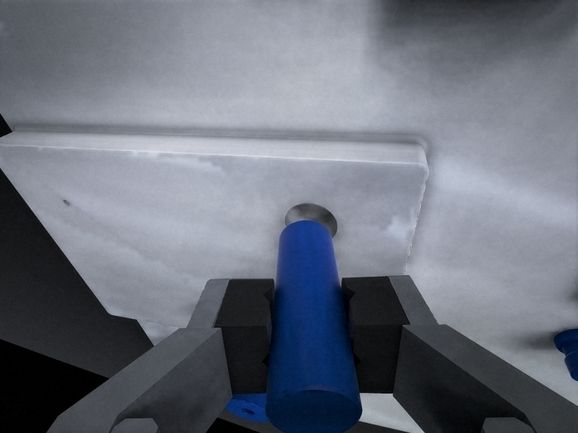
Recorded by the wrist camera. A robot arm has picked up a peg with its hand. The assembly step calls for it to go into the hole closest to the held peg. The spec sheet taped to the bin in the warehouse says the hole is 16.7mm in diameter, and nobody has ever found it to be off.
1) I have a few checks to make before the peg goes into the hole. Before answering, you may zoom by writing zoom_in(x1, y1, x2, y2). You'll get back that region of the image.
zoom_in(150, 103, 480, 433)
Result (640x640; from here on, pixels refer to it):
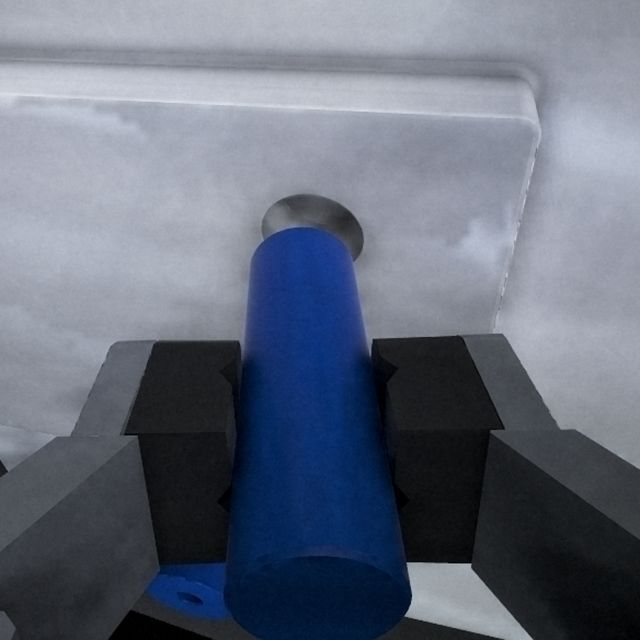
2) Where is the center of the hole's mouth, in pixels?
[311, 236]
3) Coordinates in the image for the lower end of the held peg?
[301, 269]
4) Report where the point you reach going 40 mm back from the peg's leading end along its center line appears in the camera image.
[312, 508]
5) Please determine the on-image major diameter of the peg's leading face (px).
104 px
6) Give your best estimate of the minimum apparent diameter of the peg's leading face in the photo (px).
84 px
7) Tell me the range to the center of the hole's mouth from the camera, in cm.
9.9 cm
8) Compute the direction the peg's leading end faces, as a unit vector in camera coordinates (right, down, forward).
[0.02, -0.51, 0.86]
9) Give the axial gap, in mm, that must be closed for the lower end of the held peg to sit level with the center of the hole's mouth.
7.9 mm
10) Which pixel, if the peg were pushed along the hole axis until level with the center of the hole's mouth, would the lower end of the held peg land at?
[310, 236]
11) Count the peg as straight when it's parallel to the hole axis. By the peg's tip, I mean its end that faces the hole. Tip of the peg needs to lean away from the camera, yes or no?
No
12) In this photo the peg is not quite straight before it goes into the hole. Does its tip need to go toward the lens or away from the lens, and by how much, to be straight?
Toward the lens, 10.7°
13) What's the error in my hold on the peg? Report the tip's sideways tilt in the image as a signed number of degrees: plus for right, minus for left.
-10.5°
